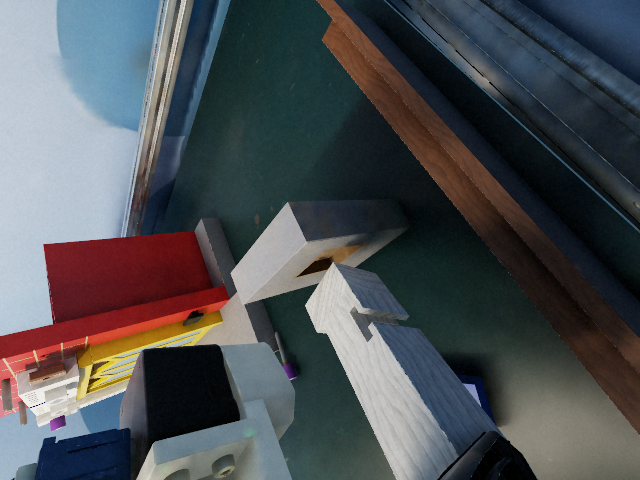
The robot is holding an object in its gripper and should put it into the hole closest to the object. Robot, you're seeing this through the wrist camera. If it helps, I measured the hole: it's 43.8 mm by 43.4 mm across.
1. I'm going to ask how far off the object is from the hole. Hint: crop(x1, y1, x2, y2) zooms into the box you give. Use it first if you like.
crop(180, 190, 470, 480)
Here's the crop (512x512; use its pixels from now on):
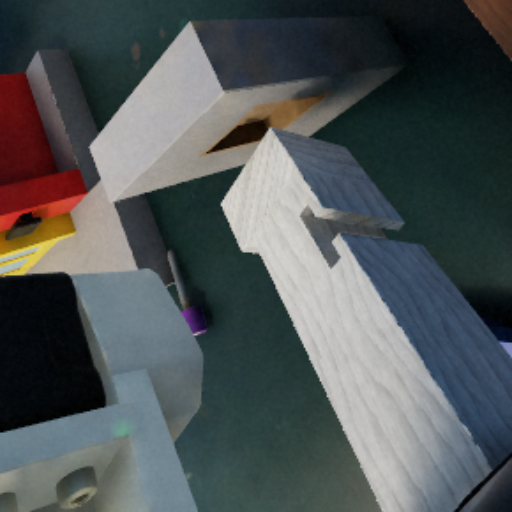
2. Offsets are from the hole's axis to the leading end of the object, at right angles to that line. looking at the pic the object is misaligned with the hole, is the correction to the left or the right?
to the right
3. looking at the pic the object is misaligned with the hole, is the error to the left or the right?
to the left
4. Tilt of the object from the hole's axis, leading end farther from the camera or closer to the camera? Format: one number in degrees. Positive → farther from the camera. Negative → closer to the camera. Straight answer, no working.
32
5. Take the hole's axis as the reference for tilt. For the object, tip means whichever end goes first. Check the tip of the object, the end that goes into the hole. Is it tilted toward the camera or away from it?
Away from it
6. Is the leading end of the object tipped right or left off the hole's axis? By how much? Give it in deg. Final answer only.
4° left
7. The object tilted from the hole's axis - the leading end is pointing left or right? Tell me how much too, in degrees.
4° left
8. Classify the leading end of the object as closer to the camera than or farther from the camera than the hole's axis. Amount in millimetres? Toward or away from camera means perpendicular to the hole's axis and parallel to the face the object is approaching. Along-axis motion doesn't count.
Hard to tell from this view: somewhere between 17.0 mm closer and 2.0 mm closer. A closer look or another angle would help.
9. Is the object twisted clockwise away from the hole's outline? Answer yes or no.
Yes
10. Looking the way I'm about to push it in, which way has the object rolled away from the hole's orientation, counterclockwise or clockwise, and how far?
Clockwise, 8°.
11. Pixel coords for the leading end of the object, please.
x=284, y=174
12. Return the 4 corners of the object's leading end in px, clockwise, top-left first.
x=270, y=126, x=345, y=146, x=295, y=216, x=220, y=203
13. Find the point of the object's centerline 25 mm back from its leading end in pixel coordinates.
x=310, y=217
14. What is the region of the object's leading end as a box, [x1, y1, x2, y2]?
[220, 126, 345, 216]
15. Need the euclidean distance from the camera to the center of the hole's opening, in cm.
24.0 cm
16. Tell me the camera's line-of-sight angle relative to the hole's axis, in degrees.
76
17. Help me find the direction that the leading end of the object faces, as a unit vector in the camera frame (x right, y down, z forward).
[-0.35, -0.54, 0.77]
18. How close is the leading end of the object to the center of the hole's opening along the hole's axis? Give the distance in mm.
25.1 mm
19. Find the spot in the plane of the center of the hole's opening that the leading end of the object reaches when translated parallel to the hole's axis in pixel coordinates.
x=258, y=123
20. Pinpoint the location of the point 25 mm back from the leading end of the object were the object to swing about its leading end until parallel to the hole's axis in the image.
x=311, y=229
